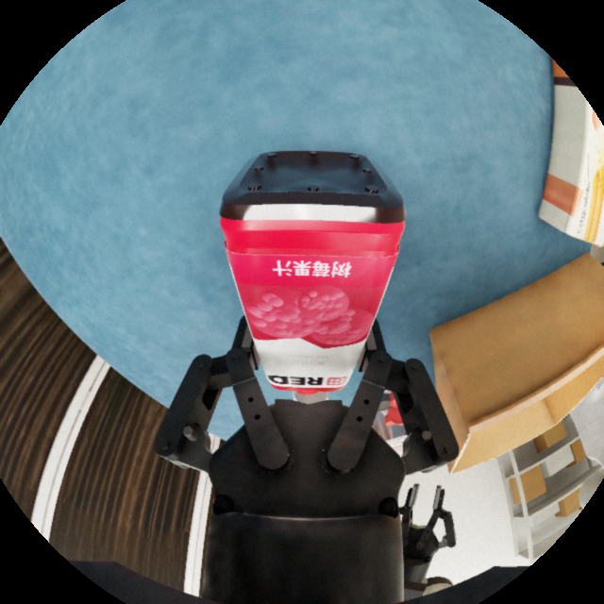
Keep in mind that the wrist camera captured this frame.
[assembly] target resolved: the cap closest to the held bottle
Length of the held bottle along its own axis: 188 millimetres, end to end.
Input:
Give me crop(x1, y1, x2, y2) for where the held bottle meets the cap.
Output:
crop(230, 260, 400, 430)
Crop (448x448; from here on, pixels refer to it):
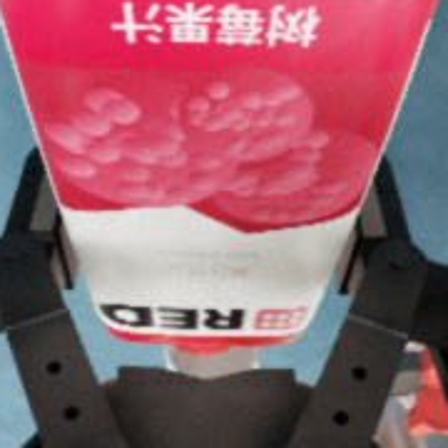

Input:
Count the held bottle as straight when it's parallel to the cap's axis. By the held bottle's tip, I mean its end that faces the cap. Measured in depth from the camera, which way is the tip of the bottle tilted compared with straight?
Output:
Away from the camera

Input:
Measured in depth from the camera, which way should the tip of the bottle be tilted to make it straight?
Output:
Toward the camera
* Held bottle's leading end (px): (203, 312)
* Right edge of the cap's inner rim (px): (259, 341)
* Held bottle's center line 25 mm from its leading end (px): (204, 285)
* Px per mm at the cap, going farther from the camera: 2.2
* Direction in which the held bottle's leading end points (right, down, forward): [0.01, 0.64, 0.77]
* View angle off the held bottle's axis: 21.3 deg
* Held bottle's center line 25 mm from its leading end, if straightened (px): (205, 272)
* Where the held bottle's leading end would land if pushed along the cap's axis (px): (203, 340)
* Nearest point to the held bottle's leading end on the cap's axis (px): (215, 313)
